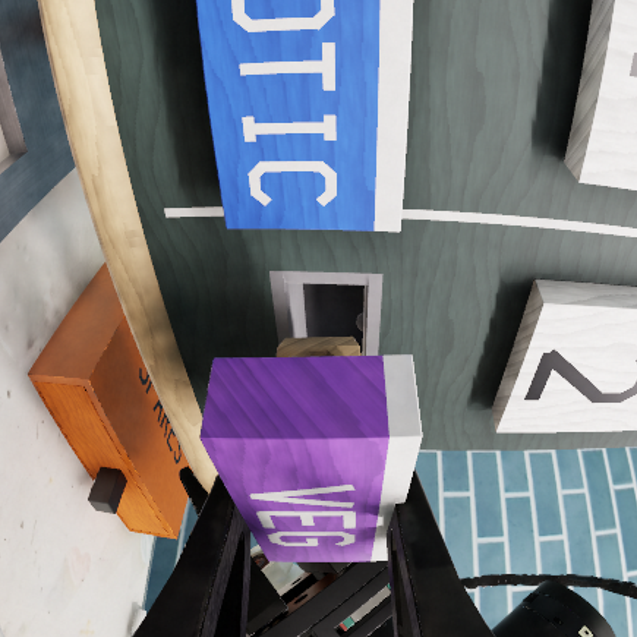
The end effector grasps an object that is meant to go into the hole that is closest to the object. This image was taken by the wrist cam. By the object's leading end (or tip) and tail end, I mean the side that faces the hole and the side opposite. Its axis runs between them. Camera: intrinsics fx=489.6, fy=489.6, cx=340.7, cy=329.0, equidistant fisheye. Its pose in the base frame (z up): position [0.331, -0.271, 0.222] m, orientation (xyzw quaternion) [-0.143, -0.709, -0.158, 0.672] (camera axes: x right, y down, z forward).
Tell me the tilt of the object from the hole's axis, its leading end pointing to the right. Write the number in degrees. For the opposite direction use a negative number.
-5
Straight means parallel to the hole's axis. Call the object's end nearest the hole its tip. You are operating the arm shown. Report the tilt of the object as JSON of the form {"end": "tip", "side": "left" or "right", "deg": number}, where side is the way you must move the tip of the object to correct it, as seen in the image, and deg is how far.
{"end": "tip", "side": "right", "deg": 5}
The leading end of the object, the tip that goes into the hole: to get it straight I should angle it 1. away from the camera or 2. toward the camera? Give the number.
1
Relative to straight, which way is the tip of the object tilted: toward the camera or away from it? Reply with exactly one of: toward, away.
toward
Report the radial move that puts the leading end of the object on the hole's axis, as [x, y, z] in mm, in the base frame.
[-0.6, 1.8, 0.0]
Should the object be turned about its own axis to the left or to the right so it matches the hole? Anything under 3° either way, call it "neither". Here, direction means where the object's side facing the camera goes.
neither
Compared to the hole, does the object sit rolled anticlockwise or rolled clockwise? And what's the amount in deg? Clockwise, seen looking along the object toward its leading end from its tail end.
0°
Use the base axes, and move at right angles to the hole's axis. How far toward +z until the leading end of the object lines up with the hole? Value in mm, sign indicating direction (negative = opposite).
0
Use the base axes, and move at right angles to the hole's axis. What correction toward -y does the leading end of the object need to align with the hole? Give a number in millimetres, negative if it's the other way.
-2
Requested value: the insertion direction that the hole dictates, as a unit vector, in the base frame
[-0.95, -0.32, 0.01]
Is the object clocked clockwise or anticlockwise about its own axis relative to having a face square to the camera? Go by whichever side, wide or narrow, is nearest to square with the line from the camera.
Anticlockwise
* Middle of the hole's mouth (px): [328, 344]
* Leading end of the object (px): [322, 384]
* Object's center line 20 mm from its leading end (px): [321, 455]
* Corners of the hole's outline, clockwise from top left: [286, 283], [366, 286], [362, 393], [297, 390]
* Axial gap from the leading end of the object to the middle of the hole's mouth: 16 mm
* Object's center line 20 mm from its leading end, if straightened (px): [315, 451]
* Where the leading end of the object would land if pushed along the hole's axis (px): [327, 339]
